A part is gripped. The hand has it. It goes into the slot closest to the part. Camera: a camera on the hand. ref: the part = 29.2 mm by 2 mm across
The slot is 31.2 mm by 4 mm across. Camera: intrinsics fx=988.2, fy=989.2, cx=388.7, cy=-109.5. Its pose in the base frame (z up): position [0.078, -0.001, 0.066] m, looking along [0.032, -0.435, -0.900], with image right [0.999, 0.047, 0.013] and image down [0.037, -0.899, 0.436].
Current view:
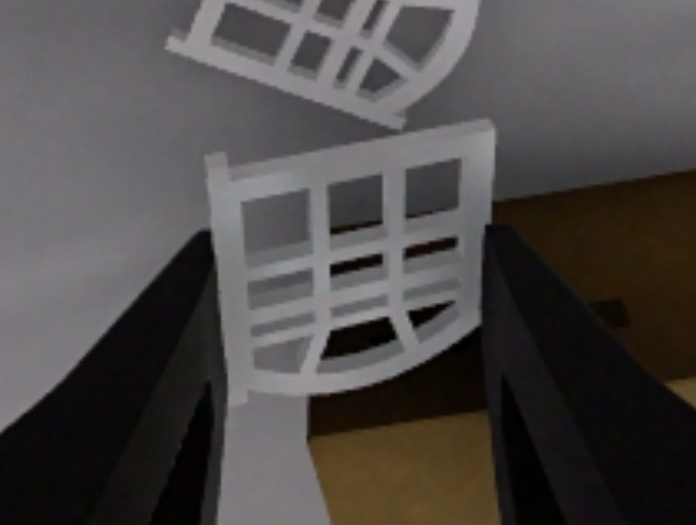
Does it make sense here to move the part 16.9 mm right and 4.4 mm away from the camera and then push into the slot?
Not yet. Swing the part's back end 10° left, pivoting on its leading end. Turn it 14° clockwise, as seen from its back end. Then make that move, and push it straight in.

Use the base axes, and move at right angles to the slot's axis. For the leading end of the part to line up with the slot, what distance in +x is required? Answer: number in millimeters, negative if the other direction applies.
15.8

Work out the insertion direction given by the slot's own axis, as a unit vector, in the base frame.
[0.21, -0.98, 0.00]

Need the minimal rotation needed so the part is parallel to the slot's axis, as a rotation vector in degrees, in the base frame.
[1, 0, 9]

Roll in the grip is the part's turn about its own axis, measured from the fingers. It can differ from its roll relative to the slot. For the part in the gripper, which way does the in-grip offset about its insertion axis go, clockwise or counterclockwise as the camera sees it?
counterclockwise

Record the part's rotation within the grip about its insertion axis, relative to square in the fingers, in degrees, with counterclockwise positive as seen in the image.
+15°
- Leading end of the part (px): [358, 379]
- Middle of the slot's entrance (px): [497, 331]
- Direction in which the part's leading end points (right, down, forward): [0.00, 0.91, 0.42]
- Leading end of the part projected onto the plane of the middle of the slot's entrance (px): [362, 397]
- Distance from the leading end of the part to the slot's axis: 17.4 mm
